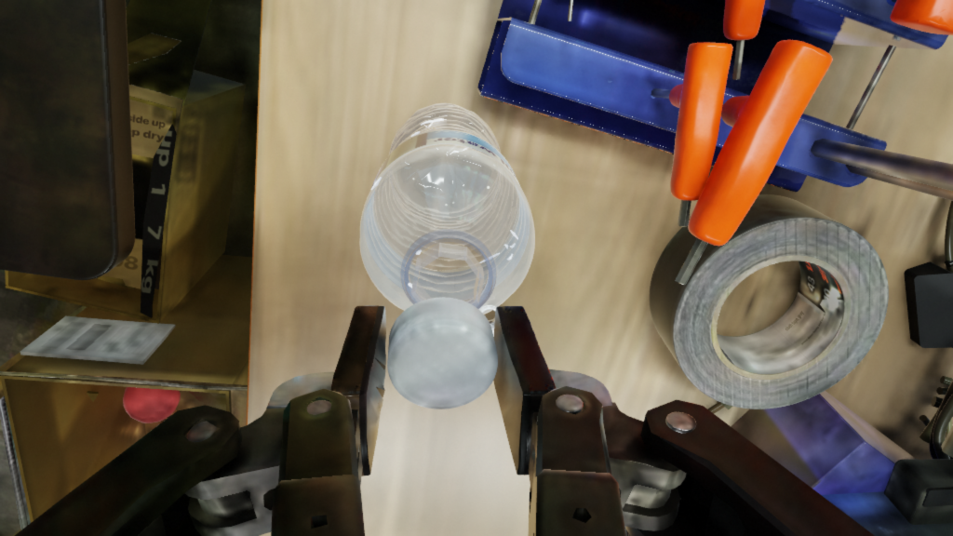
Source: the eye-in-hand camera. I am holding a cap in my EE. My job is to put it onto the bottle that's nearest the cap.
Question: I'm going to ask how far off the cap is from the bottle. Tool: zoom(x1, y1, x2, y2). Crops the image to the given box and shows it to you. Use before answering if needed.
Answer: zoom(360, 210, 590, 440)
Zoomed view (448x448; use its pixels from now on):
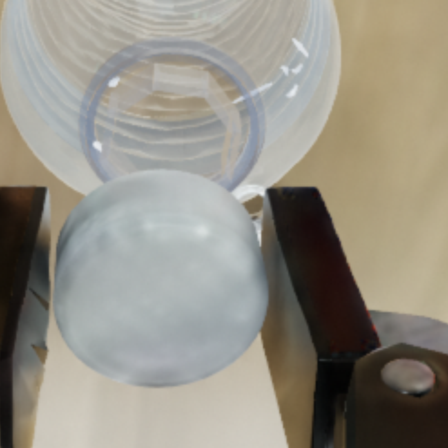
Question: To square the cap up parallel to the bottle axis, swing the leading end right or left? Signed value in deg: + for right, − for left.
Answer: 3
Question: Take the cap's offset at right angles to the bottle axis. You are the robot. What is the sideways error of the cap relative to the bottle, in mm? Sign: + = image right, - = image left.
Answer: -1 mm
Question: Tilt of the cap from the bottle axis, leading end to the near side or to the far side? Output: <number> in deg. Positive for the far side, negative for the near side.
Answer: -8
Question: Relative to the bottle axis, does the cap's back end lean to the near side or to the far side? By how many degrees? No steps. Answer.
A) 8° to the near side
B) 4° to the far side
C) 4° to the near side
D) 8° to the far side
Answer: D
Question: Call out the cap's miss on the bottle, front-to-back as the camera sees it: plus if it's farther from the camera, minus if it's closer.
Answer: +2 mm
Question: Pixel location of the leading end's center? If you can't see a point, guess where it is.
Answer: (158, 257)
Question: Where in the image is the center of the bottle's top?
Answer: (170, 148)
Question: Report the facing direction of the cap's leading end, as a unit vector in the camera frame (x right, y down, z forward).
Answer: [-0.07, -0.50, 0.86]
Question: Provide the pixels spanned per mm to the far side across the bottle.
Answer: 6.1
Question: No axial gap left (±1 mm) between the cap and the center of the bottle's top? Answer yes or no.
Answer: No
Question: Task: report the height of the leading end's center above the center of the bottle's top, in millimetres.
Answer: 29
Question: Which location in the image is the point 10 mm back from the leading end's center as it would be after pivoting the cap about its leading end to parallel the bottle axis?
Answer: (156, 298)
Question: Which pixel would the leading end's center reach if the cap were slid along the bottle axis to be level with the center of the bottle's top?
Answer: (162, 162)
